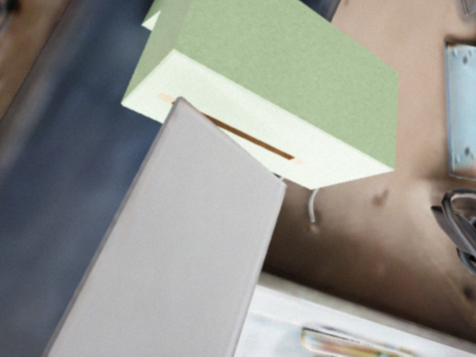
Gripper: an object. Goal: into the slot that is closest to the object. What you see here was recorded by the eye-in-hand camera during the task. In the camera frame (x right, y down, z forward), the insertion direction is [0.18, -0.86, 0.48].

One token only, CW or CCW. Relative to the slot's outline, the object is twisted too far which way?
CW
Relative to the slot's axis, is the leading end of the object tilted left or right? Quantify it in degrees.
6.7 degrees right
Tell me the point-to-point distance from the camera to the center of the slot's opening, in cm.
11.9 cm
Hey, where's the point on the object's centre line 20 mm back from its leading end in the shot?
(208, 221)
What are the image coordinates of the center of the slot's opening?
(237, 132)
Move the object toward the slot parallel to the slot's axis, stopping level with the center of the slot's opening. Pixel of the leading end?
(248, 107)
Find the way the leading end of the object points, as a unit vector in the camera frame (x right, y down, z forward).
[0.29, -0.83, 0.48]
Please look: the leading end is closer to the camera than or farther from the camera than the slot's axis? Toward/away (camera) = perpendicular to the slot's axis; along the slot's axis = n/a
Closer
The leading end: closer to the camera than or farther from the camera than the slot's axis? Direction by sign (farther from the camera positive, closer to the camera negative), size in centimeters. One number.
-1.7
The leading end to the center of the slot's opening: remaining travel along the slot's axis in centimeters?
1.0 cm
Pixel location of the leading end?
(239, 143)
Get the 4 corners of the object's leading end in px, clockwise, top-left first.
(176, 96), (181, 95), (289, 180), (283, 180)
